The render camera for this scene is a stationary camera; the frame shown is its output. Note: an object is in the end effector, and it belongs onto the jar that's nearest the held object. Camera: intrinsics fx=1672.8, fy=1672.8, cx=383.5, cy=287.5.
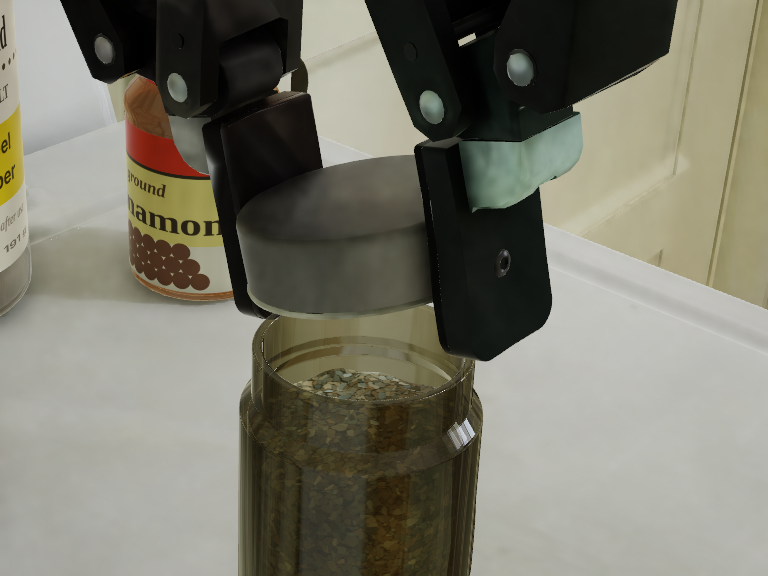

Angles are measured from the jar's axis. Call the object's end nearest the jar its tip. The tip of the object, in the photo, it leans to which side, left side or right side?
right

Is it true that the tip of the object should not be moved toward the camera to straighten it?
Yes

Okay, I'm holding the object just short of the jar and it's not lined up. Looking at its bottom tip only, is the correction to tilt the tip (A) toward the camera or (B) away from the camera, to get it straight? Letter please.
B

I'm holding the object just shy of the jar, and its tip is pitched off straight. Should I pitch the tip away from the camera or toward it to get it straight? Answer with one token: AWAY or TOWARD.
AWAY

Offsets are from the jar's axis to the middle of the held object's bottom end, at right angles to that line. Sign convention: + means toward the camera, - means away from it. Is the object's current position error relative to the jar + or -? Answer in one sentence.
The error is -.

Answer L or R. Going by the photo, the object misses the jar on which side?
R

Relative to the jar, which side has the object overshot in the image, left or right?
Right

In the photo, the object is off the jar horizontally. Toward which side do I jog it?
The left side
